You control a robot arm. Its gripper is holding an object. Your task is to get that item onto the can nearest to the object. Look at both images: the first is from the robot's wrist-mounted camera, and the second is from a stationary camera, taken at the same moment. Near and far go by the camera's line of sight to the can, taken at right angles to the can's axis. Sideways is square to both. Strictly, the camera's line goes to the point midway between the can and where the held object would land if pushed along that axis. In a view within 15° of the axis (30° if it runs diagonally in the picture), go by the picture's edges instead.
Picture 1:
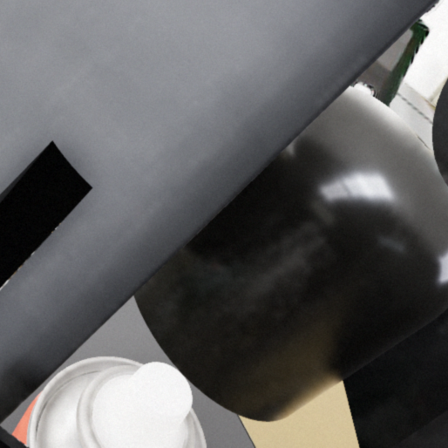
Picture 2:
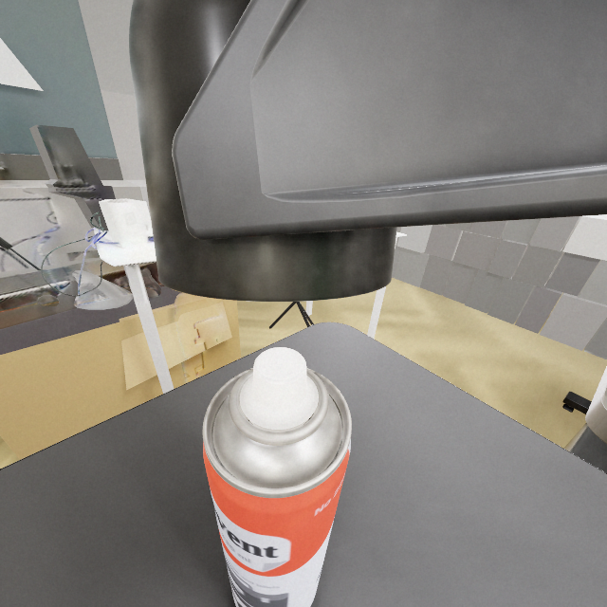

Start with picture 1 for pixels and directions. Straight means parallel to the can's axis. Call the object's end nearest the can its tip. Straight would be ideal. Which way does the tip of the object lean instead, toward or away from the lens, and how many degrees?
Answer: Toward the lens, 6°

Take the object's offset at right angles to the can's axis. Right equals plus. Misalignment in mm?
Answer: -1.5 mm

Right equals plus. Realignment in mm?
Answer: 1.5 mm

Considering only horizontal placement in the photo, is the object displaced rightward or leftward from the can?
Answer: It's displaced leftward.

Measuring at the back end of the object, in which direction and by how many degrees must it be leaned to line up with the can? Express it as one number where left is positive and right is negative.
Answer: +11°
